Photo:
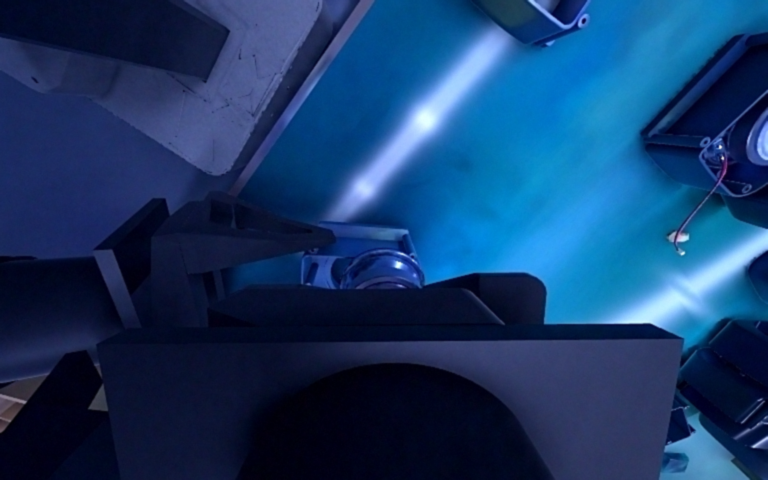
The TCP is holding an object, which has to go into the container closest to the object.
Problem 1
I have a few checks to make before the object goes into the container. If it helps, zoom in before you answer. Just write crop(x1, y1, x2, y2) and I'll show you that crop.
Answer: crop(200, 120, 530, 450)
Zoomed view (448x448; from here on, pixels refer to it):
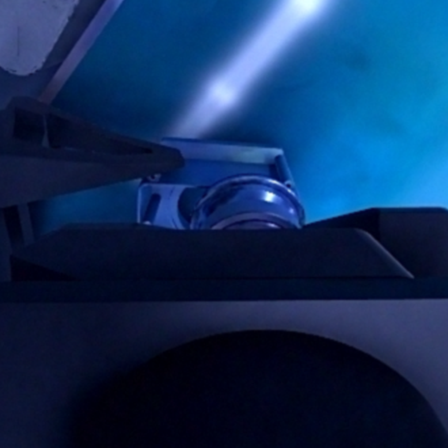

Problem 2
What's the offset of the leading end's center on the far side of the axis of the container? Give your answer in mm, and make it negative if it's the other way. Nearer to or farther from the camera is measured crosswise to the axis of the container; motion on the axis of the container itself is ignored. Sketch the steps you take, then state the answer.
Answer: Leading end at (247, 223), container at (217, 236)
Gap along the axis ≈ 11.7 mm
Pushed straight in, it lands at (246, 209)
Its miss has a component of 26.7 px to the near side
Scale that way ≈ 1.64 px/mm
Offset = 26.7 / 1.64 = 16.3 mm
Answer: -16.3

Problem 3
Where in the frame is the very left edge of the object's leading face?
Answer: (190, 225)

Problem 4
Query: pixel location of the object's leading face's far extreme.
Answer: (247, 266)

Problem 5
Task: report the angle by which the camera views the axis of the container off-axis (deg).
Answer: 38

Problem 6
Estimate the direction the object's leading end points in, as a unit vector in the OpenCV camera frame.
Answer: [-0.07, -0.44, 0.89]

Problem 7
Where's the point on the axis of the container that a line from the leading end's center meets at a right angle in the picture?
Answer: (217, 252)
